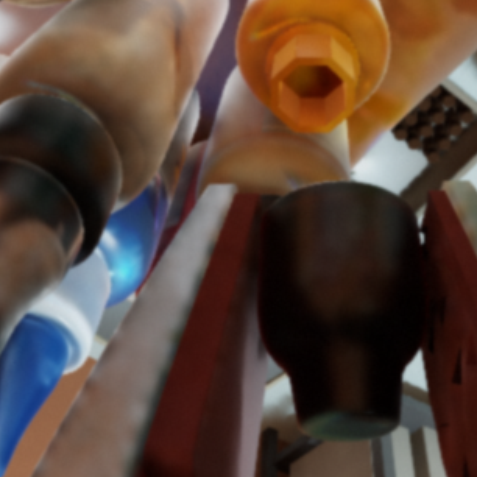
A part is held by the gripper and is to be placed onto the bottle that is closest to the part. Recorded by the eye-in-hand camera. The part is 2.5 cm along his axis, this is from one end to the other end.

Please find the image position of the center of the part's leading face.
(339, 231)
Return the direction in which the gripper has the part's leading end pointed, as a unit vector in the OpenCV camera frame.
[-0.03, -0.79, 0.62]
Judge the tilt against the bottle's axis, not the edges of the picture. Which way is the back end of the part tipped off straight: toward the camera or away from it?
The back end is tipped away from the camera.
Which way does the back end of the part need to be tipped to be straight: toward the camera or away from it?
The back end needs to be tipped toward the camera.
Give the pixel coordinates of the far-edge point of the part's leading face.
(339, 273)
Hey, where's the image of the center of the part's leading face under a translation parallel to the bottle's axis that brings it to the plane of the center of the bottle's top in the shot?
(331, 103)
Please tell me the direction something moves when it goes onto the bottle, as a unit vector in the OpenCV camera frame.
[-0.04, -0.59, 0.80]
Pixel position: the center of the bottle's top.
(312, 96)
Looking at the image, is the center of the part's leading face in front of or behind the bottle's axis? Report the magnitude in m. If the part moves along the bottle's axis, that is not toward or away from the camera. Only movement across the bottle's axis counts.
0.0014 m behind
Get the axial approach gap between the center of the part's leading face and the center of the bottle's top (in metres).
0.0345
